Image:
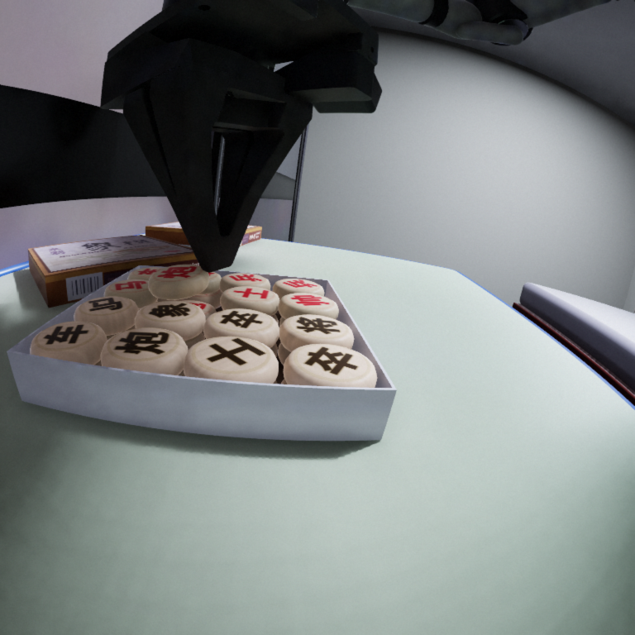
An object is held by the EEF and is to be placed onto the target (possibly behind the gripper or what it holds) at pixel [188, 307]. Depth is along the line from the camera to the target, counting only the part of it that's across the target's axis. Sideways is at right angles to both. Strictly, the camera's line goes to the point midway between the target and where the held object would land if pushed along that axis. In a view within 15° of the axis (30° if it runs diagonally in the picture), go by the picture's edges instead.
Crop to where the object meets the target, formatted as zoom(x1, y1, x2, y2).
zoom(110, 210, 250, 350)
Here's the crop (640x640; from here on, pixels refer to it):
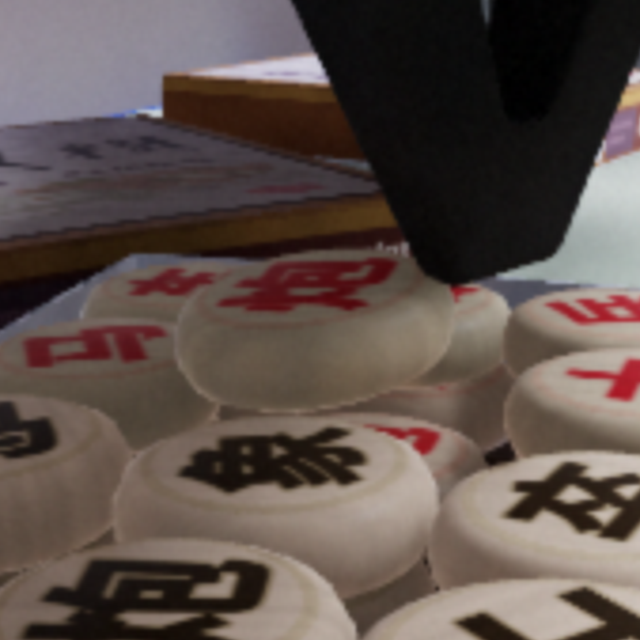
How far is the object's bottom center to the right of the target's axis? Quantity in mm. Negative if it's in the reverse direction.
-3.7
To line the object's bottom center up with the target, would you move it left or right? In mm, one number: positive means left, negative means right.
-3.7
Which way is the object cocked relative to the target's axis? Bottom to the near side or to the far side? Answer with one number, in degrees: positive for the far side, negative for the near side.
5
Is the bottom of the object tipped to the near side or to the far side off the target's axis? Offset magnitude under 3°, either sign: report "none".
Far side
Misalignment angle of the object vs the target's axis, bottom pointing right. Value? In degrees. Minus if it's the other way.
7
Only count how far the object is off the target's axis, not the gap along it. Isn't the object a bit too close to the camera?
Yes
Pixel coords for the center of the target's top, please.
[358, 447]
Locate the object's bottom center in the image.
[319, 366]
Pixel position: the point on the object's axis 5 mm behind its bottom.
[313, 315]
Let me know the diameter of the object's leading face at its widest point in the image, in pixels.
261 px
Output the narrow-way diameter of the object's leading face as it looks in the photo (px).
97 px
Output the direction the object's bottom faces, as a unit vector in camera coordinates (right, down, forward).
[-0.05, 0.89, 0.45]
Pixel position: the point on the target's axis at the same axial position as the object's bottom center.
[358, 360]
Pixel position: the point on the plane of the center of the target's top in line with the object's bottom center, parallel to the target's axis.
[320, 455]
